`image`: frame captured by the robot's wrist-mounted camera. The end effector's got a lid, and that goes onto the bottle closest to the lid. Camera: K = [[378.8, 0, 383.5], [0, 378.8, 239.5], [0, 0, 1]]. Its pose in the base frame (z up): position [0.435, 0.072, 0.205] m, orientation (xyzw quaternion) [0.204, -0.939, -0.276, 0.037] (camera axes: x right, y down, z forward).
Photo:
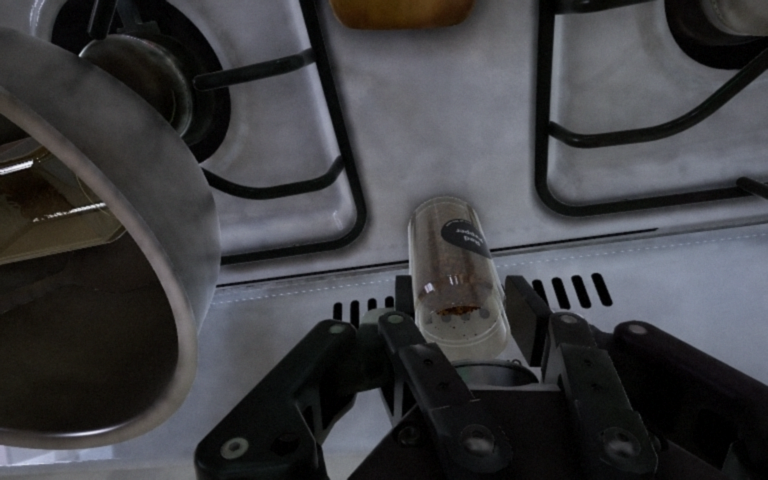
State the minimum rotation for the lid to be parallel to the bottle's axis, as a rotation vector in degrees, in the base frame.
[10, 6, 0]
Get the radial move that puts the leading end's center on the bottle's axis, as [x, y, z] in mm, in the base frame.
[0.1, -0.1, 0.0]
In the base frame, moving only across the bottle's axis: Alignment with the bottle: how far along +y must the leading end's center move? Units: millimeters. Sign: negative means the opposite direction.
-0.1
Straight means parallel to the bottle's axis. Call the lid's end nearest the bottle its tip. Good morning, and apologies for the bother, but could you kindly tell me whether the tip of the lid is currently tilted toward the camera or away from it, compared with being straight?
Toward
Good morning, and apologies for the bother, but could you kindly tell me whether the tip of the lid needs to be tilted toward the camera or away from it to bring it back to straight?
Away
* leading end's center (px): (472, 389)
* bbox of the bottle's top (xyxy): [415, 302, 510, 369]
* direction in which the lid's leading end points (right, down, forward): [0.02, -0.69, 0.73]
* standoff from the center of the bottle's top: 24.8 mm
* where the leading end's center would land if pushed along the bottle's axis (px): (462, 338)
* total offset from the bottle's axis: 0.1 mm
